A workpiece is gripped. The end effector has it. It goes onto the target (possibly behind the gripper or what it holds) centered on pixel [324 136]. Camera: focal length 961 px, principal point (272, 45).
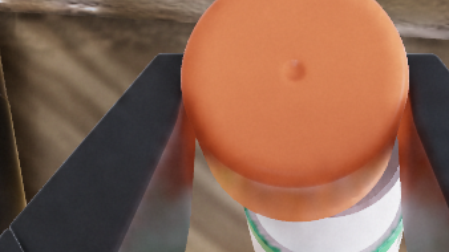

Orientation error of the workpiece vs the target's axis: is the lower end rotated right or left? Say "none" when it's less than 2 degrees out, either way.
none
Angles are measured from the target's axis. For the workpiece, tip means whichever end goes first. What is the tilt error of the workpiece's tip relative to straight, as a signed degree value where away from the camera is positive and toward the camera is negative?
+8°
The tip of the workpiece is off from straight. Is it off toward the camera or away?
away
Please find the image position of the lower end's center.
(297, 124)
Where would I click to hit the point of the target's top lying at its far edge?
(320, 60)
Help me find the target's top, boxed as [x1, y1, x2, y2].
[239, 60, 410, 218]
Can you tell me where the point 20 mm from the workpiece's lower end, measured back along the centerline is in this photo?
(294, 78)
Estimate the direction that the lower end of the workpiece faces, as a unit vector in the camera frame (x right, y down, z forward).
[0.04, 0.34, 0.94]
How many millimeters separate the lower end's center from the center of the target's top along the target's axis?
3.0 mm
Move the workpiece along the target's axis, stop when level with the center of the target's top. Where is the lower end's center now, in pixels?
(298, 133)
